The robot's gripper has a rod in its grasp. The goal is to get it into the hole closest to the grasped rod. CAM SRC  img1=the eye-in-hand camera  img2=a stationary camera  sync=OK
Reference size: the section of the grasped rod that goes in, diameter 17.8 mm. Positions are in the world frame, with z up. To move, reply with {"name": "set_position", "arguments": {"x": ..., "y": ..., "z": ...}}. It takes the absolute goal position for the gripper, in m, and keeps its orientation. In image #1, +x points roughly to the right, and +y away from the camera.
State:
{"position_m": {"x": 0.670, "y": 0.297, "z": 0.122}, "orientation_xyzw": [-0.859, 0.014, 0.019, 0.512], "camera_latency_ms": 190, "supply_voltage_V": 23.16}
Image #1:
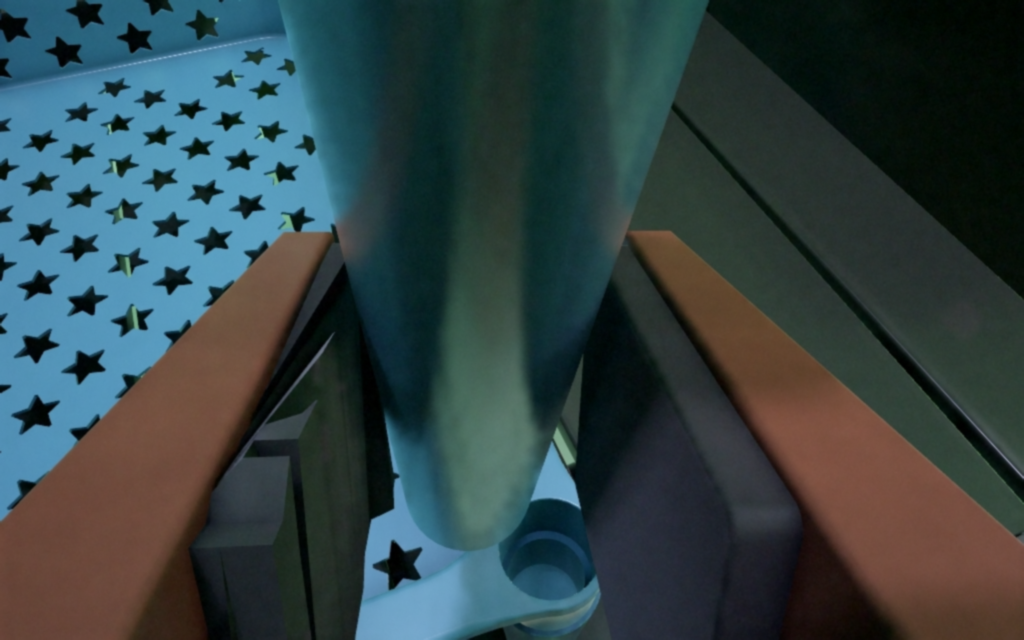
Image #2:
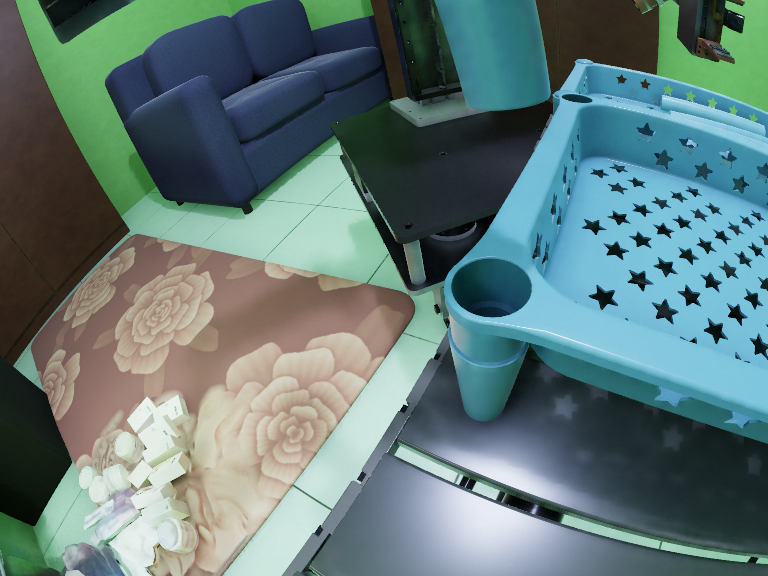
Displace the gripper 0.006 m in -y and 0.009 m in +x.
{"name": "set_position", "arguments": {"x": 0.679, "y": 0.291, "z": 0.122}}

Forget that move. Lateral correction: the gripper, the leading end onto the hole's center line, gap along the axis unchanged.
{"name": "set_position", "arguments": {"x": 0.684, "y": 0.302, "z": 0.122}}
